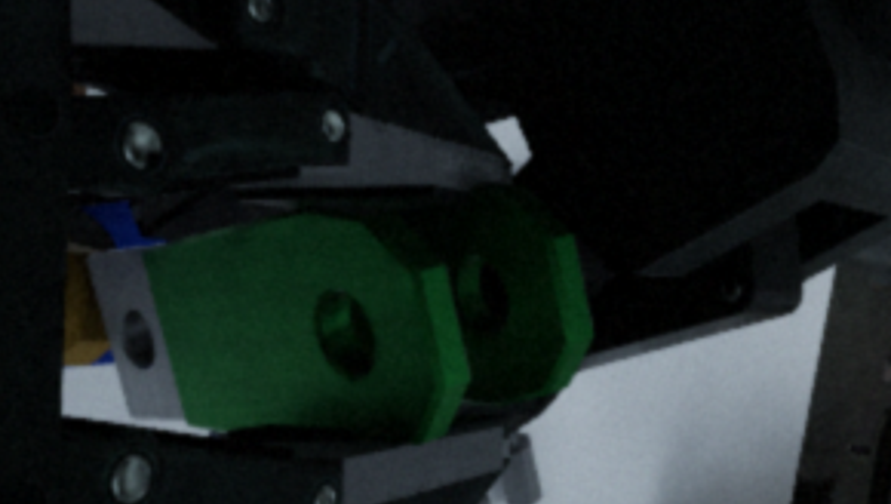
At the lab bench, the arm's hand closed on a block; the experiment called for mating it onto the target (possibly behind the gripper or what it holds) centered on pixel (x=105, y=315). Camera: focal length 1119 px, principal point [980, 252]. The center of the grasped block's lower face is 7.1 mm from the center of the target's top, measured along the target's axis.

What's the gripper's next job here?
Swing the block's rear end 9° down in the image and 18° away from the camera, pivoting on its leading end. Shift the block 1.9 mm down in the image and 5.4 mm towards the camera. Then push it straight on.

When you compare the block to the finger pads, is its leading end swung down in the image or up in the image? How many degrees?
Down, 1°

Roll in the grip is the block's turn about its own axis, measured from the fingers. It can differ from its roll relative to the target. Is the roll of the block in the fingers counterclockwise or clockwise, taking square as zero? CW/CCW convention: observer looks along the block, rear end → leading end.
Counterclockwise
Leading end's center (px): [175, 322]
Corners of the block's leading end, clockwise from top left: [82, 255], [219, 230], [258, 382], [128, 421]
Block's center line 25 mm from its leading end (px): [264, 318]
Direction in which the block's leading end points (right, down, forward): [-0.87, 0.06, 0.49]
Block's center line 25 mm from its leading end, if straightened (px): [299, 357]
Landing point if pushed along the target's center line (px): [142, 313]
